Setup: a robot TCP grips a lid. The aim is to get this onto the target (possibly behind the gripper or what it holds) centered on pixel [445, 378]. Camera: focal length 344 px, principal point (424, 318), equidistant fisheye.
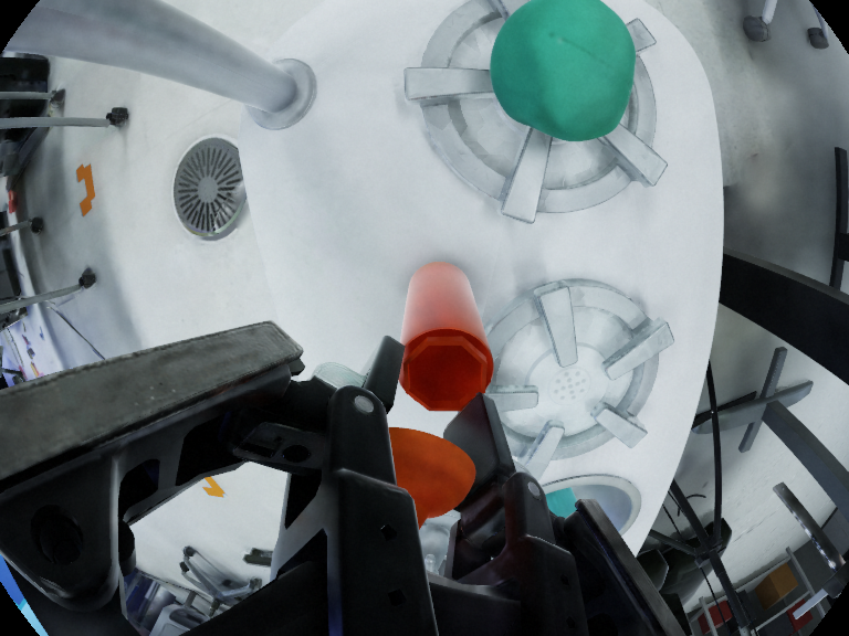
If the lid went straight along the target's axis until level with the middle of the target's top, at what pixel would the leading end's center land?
(420, 397)

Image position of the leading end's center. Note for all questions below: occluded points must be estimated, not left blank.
(410, 465)

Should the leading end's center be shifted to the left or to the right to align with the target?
Right

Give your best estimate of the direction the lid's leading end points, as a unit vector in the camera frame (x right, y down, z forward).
[0.18, -0.53, 0.83]

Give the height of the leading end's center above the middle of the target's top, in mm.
32.9 mm

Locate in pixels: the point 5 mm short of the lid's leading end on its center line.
(406, 481)

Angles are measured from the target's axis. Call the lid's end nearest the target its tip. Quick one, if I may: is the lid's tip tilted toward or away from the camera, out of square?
Toward

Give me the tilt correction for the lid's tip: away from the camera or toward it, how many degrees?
Away from the camera, 12°

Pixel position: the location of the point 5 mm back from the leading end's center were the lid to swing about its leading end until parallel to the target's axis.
(408, 479)

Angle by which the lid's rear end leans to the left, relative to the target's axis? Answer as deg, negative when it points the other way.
6

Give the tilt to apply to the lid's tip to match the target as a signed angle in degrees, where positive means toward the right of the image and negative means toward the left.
-6°

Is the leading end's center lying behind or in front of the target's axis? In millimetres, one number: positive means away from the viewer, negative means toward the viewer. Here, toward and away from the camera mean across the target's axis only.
8.9

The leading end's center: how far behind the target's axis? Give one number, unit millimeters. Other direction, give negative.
8.9

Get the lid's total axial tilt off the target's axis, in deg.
13 degrees
